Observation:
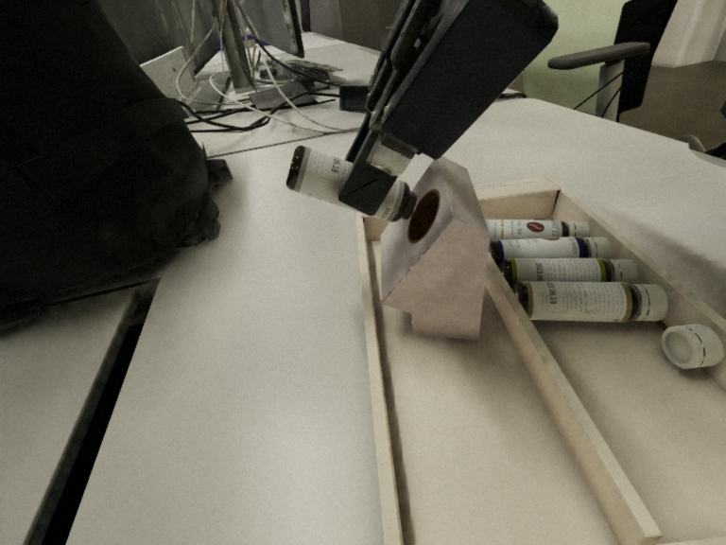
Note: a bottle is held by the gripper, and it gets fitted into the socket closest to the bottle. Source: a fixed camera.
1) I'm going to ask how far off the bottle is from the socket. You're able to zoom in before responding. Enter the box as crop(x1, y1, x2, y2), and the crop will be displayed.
crop(300, 70, 500, 270)
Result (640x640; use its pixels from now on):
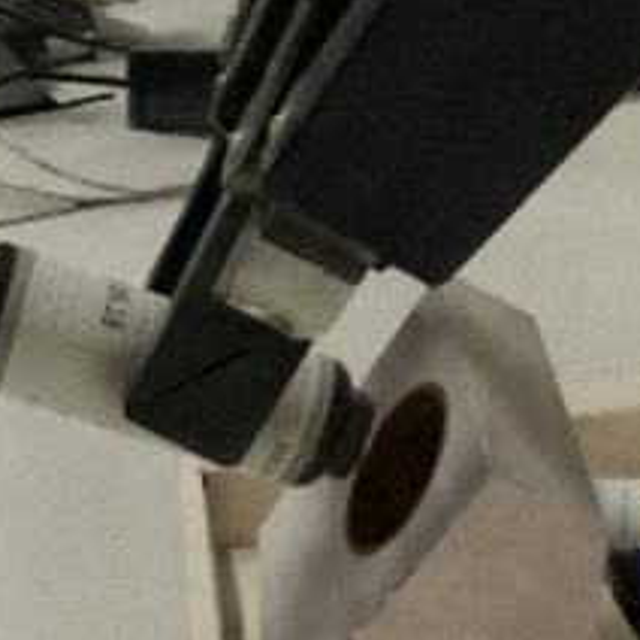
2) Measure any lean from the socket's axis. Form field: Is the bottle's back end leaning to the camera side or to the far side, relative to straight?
The back end leans 2° to the far side.
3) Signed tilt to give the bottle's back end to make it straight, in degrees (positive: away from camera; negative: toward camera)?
-2°
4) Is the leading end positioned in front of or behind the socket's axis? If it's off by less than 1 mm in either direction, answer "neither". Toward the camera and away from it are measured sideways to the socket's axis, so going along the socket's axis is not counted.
Behind
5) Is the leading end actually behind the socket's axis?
Yes
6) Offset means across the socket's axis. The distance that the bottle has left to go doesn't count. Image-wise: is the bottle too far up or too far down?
Too far up
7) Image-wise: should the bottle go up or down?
Down
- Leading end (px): (353, 437)
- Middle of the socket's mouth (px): (393, 469)
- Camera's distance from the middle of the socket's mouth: 20.5 cm
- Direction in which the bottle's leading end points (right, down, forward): [0.93, 0.25, 0.25]
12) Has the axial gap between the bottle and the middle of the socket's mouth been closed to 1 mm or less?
No
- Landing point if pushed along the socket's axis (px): (386, 452)
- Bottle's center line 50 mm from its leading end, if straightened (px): (94, 320)
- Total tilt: 6°
